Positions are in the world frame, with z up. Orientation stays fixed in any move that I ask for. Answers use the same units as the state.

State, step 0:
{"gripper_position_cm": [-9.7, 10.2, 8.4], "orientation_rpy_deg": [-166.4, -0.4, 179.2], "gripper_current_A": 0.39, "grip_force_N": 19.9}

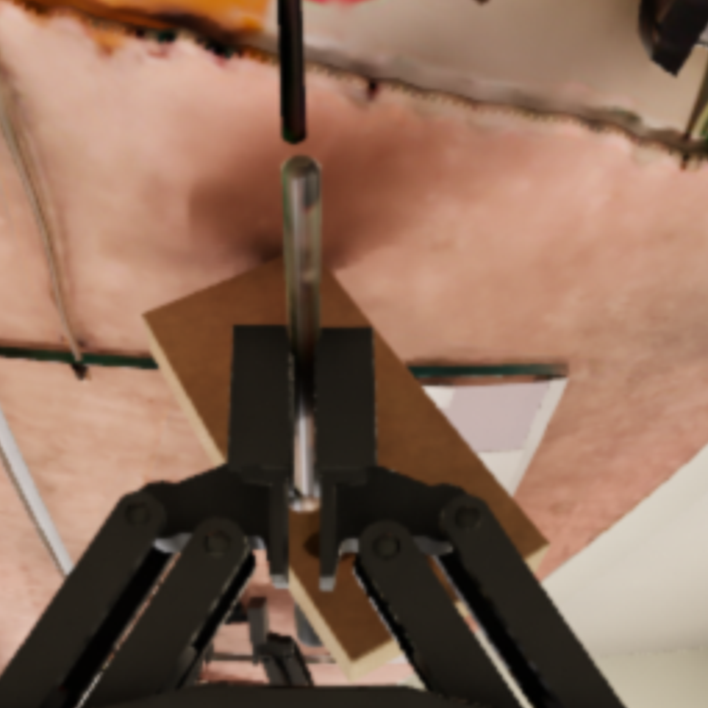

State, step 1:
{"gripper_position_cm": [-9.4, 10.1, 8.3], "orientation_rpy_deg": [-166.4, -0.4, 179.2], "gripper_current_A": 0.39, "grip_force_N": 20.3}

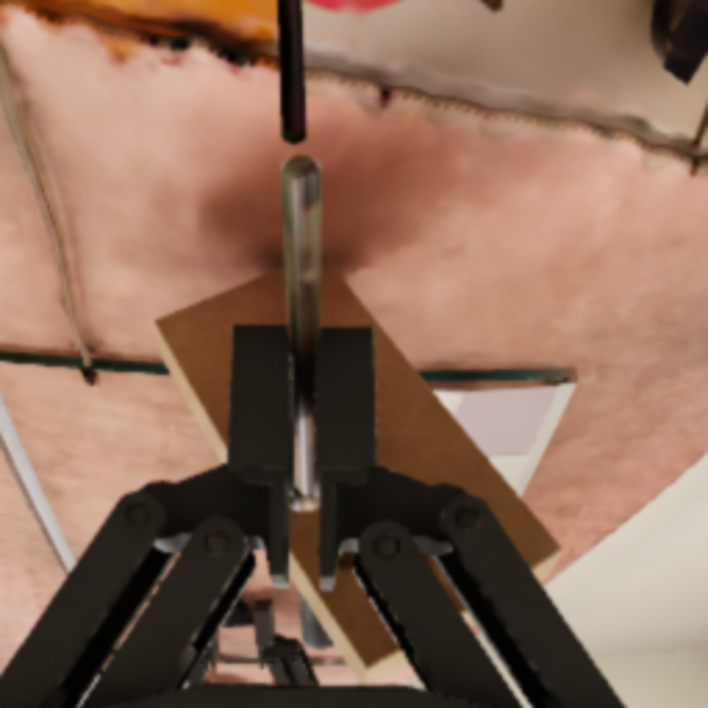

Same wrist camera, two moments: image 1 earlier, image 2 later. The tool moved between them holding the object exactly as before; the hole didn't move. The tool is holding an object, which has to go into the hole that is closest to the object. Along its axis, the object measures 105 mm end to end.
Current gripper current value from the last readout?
0.39 A

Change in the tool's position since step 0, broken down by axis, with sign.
[0.3, -0.1, -0.1]
